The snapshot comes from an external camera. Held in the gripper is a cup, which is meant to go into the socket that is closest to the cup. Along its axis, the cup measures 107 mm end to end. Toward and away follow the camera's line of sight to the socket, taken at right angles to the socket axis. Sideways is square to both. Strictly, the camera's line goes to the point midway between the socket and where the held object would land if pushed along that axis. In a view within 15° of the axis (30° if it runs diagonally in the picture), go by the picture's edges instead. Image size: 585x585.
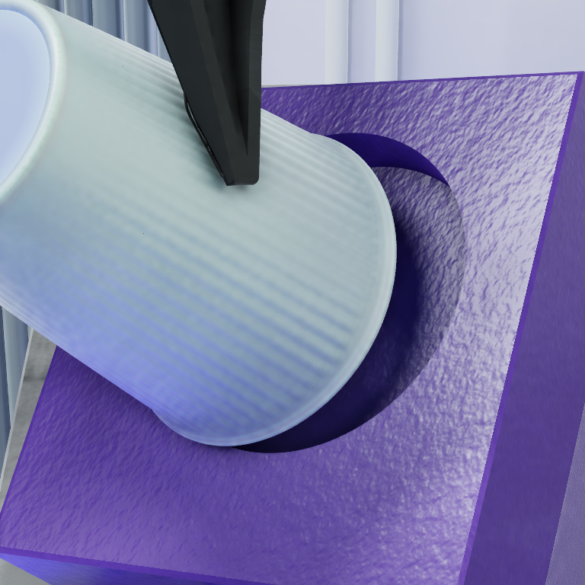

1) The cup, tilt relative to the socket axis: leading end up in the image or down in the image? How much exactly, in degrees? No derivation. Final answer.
Up, 7°

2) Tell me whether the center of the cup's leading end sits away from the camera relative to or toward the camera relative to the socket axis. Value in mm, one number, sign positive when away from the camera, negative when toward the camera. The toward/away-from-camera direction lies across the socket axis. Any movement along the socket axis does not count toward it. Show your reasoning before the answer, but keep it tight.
Leading end at (259, 287), socket at (305, 287)
Gap along the axis ≈ 6.1 mm
Pushed straight in, it lands at (271, 298)
Its miss has a component of 18.3 px away from the camera
Scale that way ≈ 2.94 px/mm
Offset = 18.3 / 2.94 = 6.2 mm
So: 6.2

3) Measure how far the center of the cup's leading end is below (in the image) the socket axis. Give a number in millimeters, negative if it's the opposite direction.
7.9

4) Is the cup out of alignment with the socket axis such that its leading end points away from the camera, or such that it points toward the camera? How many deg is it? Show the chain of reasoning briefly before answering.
If it were straight, the cup would be seen about 42° from end-on
It's seen about 43° from end-on
Its back end leans 43 - 42 = 1° away from the camera, so its leading end points toward the camera
So: Toward, 1°
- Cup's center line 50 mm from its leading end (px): (133, 212)
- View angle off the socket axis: 41°
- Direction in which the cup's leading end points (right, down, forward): [0.57, 0.35, 0.74]
